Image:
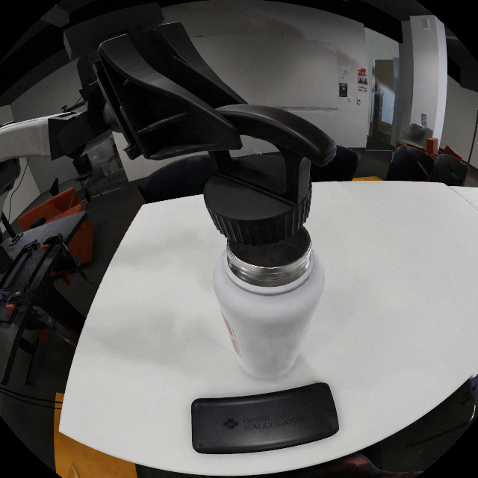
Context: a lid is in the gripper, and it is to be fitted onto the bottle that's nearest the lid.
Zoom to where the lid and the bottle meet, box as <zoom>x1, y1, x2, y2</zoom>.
<zoom>110, 50, 370, 310</zoom>
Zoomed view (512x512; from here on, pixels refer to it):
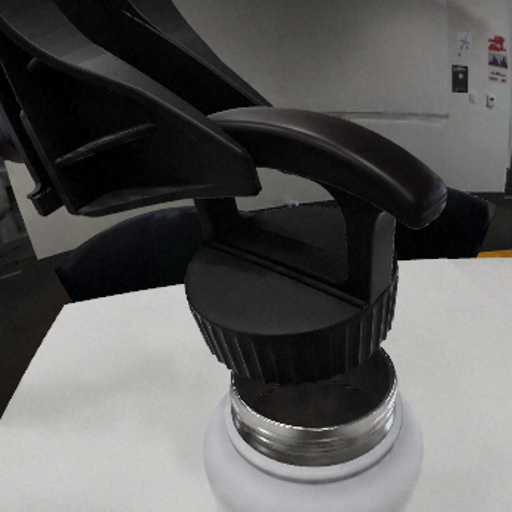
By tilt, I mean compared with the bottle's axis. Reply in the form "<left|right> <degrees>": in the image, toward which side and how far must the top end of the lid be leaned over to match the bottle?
right 4
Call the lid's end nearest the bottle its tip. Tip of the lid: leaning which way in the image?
Right
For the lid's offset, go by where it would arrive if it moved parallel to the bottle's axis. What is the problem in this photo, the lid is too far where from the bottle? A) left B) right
A
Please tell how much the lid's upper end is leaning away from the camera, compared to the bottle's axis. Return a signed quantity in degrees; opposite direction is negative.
-12
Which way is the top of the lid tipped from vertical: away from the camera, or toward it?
toward
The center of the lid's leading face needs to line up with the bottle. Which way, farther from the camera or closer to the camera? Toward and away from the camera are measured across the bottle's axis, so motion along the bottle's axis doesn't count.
closer
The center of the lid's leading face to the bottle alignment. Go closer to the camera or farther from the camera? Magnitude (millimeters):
15 mm closer
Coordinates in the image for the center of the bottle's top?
(313, 368)
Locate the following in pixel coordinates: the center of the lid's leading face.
(296, 308)
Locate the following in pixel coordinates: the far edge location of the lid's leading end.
(293, 253)
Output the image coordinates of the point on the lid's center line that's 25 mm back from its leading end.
(286, 249)
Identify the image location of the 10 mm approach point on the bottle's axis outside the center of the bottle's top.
(312, 344)
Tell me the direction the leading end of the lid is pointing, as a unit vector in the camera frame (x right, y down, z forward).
[0.19, 0.62, 0.76]
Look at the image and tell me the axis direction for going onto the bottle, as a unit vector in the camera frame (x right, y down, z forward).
[0.10, 0.77, 0.63]
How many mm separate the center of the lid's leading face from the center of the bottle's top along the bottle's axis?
15 mm
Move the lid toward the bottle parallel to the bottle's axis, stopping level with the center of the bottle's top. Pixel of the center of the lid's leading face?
(298, 343)
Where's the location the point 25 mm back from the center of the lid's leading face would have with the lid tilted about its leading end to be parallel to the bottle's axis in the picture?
(292, 241)
